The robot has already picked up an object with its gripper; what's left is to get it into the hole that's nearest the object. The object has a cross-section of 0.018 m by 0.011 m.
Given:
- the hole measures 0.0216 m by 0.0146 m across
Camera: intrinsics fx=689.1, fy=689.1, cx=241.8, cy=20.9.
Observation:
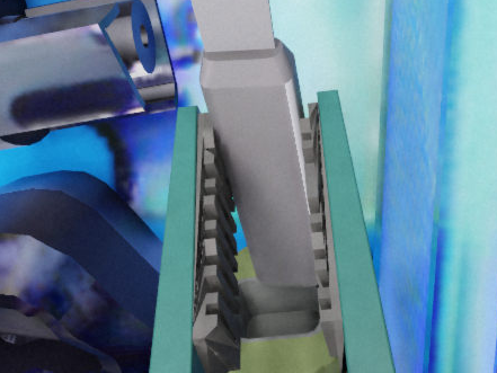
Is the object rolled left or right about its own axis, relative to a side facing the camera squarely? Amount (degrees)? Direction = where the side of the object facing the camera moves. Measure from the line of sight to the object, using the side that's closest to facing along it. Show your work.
Across its leading end, its midline runs from [263, 271] to [324, 272]
Square to the camera, that would run from [264, 278] to [323, 264]
So it's rolled about 15° left
So: Left, 15°
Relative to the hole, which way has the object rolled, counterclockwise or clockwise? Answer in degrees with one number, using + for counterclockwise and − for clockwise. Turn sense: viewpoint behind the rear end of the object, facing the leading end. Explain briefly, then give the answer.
Across its leading end, its midline runs from [263, 271] to [324, 272]
Matched to the hole, that would run from [263, 274] to [324, 268]
So it's rolled about 7° clockwise
So: -7
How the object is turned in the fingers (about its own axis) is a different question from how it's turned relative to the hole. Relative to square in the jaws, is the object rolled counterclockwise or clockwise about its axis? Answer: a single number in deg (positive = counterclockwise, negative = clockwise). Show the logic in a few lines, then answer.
Across its leading end, its midline runs from [263, 271] to [324, 272]
Square in the fingers, that would run from [263, 274] to [324, 269]
So it's rolled about 6° clockwise
So: -6
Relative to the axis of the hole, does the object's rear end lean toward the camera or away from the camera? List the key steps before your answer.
If it were straight, the object would be seen about 26° from end-on
It's seen about 31° from end-on
Its rear end leans 31 - 26 = 5° away from the camera, so its leading end points toward the camera
So: Away
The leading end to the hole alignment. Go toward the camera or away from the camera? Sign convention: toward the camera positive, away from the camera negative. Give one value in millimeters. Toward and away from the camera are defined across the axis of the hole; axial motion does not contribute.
5.1
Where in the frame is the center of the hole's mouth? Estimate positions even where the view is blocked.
[275, 306]
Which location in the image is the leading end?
[294, 271]
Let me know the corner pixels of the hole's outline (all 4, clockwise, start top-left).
[232, 282], [315, 273], [321, 331], [233, 340]
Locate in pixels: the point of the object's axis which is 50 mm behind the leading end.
[264, 141]
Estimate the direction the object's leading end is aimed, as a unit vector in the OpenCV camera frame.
[0.17, 0.77, 0.62]
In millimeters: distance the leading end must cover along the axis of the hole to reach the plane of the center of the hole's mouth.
4.1 mm
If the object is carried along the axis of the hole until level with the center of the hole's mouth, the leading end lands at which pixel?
[295, 279]
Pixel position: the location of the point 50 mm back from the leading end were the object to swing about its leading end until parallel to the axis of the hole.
[264, 159]
